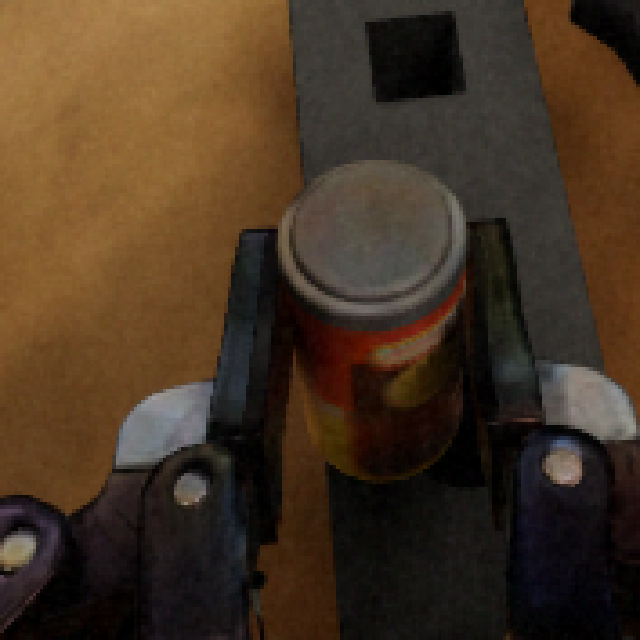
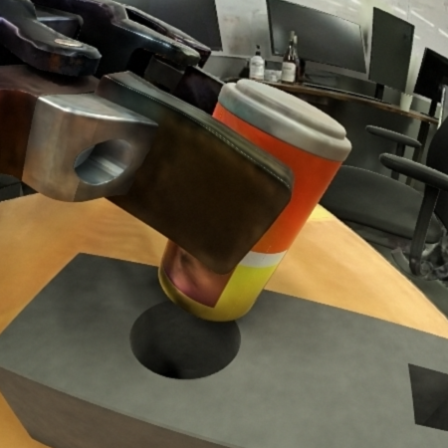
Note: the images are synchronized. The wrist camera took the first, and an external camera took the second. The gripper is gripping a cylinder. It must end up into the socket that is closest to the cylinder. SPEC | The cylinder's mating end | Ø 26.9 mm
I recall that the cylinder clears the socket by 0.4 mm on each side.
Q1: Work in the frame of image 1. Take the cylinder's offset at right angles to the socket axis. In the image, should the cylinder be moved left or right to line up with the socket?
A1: Right
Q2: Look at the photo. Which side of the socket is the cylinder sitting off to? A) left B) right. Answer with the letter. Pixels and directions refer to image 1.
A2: A
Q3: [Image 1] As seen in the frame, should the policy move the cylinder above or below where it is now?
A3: Above
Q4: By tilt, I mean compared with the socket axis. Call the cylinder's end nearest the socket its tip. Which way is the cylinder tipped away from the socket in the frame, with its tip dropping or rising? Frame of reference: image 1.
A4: dropping
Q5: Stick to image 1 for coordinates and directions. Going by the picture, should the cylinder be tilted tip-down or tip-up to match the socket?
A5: tip-up
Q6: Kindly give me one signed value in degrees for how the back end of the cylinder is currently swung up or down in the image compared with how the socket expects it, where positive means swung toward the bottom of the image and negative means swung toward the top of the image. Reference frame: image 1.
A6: -18°
